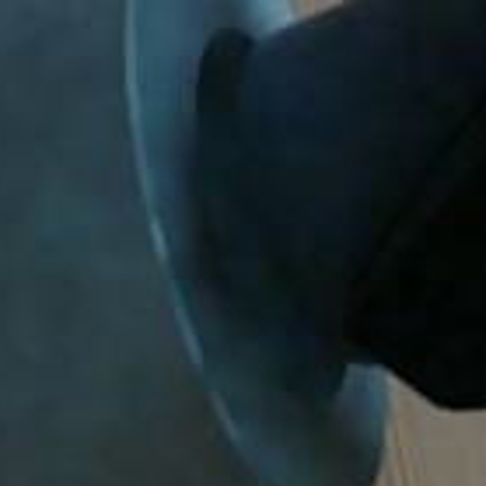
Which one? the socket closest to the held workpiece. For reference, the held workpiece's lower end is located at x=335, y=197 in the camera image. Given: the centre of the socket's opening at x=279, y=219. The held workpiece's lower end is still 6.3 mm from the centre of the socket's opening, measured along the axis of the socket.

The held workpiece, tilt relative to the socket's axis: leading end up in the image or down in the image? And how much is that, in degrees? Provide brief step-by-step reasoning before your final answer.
Leading end at x=335, y=197
10 mm back along its center line: x=431, y=163
If it were straight, that would be at x=439, y=168
The difference has a component of 6.1 px up in the image
At about 11.27 px/mm, that's 6.1 / 11.27 = 0.5 mm
Its tail end leans asin(0.5 / 10) = 3° that way, so its leading end points down in the image
Final answer: Down, 3°
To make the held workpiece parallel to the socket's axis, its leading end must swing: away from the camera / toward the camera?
Toward
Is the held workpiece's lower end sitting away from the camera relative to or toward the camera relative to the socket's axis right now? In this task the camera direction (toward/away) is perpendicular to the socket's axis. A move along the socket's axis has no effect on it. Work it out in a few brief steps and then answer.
Leading end at x=335, y=197, socket at x=279, y=219
Gap along the axis ≈ 6.3 mm
Pushed straight in, it lands at x=272, y=214
Its miss has a component of 5.7 px toward the camera
Scale that way ≈ 3.35 px/mm
Offset = 5.7 / 3.35 = 1.7 mm
Final answer: Toward
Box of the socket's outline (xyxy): [195, 29, 349, 407]
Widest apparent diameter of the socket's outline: 391 px
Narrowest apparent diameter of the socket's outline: 123 px
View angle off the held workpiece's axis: 63°
